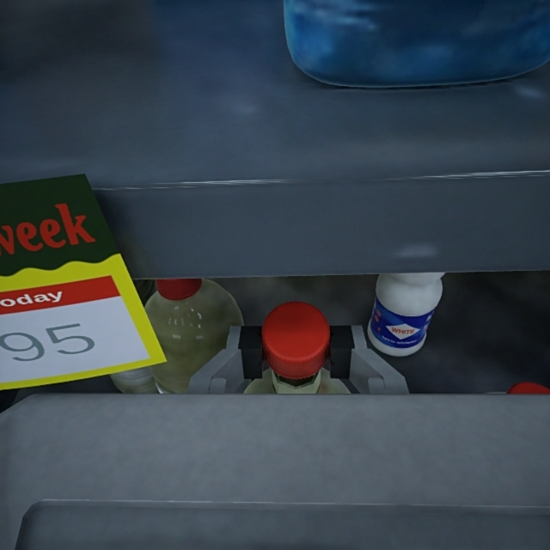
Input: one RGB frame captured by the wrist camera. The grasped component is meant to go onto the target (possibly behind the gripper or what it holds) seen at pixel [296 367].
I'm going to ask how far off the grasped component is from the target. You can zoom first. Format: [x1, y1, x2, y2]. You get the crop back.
[190, 250, 370, 430]
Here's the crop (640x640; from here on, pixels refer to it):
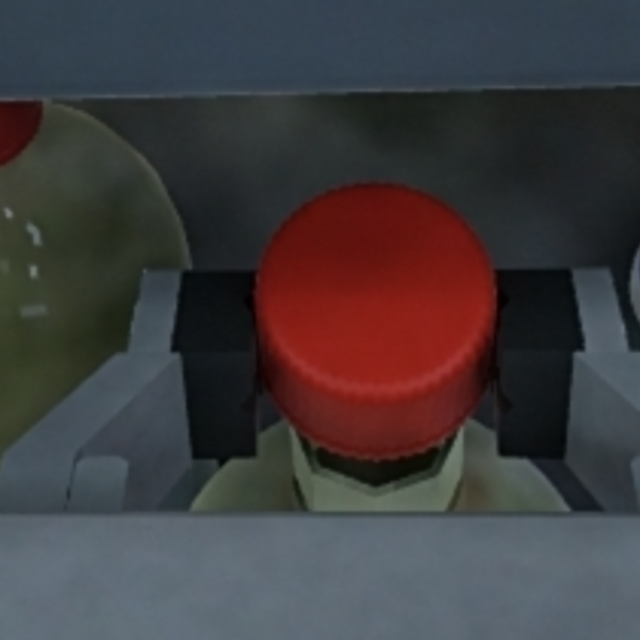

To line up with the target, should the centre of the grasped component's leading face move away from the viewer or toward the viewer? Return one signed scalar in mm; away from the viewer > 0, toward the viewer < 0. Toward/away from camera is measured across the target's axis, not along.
7

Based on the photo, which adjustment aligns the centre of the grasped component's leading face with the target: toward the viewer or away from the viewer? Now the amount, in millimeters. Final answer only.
away, 7 mm

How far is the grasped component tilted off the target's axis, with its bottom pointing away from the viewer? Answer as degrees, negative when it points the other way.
13.1

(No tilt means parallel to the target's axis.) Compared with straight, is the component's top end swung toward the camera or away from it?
The top end is swung toward the camera.
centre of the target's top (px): (377, 419)
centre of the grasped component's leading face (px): (375, 345)
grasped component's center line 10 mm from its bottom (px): (375, 313)
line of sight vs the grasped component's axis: 22.6°
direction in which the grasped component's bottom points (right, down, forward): [0.05, 0.54, 0.84]

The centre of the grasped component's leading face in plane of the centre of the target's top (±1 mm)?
no
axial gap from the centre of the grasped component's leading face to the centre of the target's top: 28 mm
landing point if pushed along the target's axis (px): (377, 459)
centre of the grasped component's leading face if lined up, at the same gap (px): (375, 303)
